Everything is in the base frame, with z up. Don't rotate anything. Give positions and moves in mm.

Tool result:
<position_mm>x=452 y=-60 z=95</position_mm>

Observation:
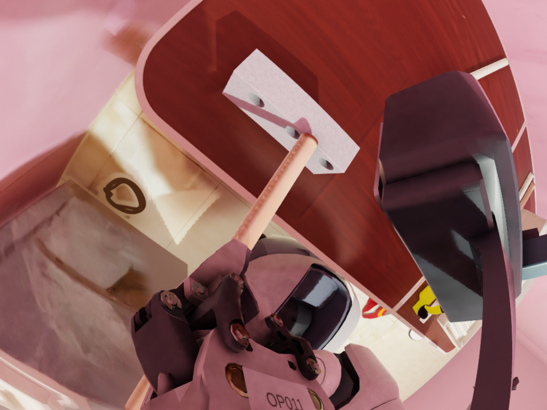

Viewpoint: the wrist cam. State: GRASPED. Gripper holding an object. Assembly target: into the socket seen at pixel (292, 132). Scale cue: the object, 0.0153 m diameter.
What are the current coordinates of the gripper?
x=452 y=-60 z=95
